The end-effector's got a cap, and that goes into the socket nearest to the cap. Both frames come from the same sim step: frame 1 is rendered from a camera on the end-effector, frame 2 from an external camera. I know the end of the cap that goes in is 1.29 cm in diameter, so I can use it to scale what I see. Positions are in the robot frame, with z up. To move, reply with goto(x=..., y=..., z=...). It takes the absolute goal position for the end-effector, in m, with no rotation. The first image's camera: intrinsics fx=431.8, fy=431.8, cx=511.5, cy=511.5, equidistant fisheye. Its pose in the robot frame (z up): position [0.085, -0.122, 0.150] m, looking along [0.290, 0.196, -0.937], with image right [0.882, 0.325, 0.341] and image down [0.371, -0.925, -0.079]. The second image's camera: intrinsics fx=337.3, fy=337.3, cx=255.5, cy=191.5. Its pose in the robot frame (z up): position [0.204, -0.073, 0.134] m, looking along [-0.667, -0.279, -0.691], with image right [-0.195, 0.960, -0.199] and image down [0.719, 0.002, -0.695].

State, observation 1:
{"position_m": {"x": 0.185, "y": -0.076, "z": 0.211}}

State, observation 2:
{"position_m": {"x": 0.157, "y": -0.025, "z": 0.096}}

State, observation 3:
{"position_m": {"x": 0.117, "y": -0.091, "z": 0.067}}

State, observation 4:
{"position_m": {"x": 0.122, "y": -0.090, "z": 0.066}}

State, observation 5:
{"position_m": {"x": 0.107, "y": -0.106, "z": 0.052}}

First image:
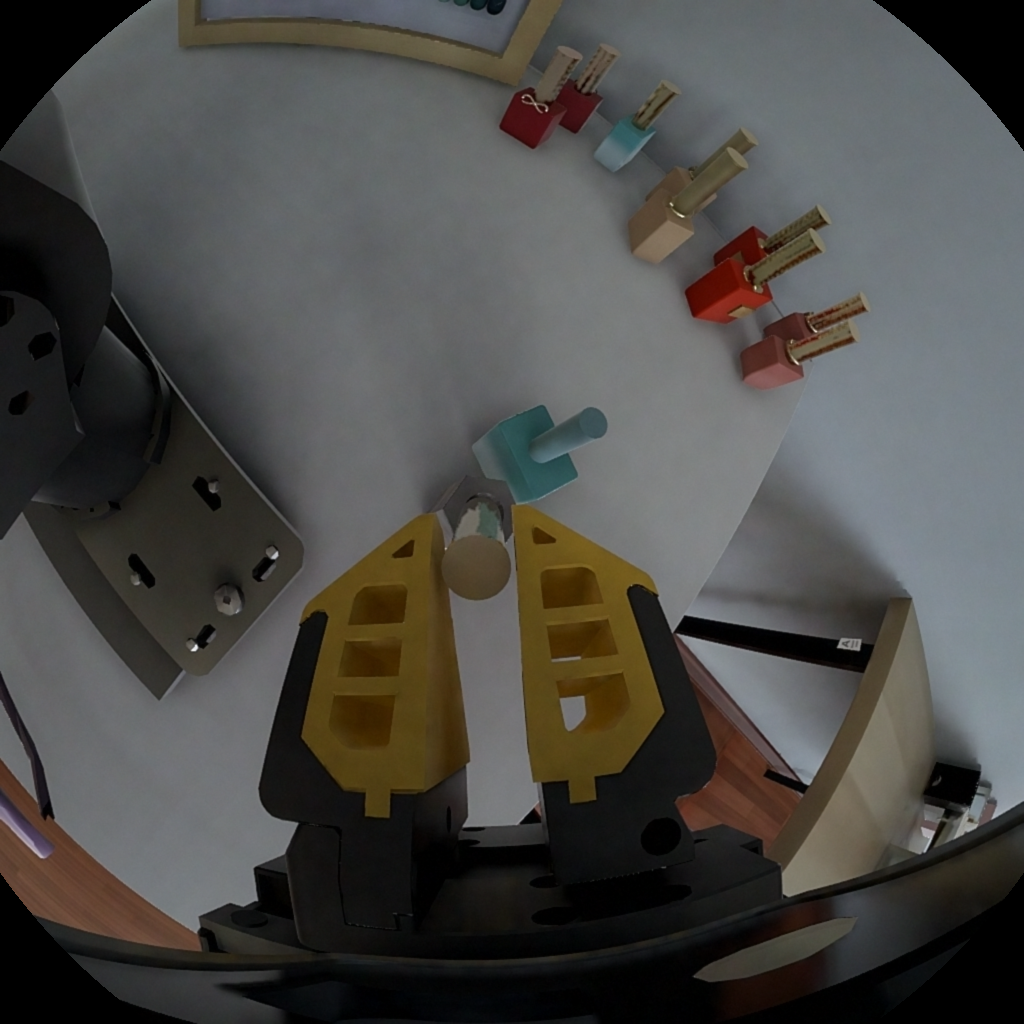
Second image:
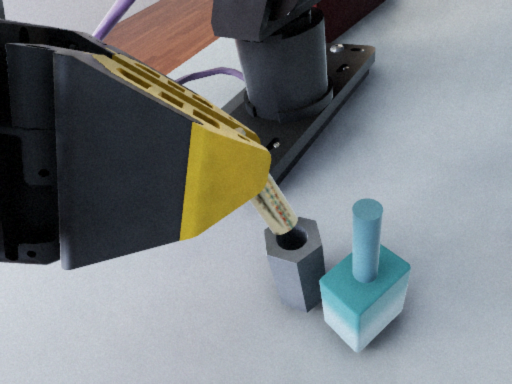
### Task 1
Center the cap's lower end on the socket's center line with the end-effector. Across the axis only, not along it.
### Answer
goto(x=0.109, y=-0.103, z=0.052)
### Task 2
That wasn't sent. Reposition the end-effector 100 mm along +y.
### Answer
goto(x=0.107, y=-0.006, z=0.052)
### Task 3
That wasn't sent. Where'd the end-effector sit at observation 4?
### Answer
{"x": 0.122, "y": -0.090, "z": 0.066}
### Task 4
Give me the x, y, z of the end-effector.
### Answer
{"x": 0.107, "y": -0.106, "z": 0.052}
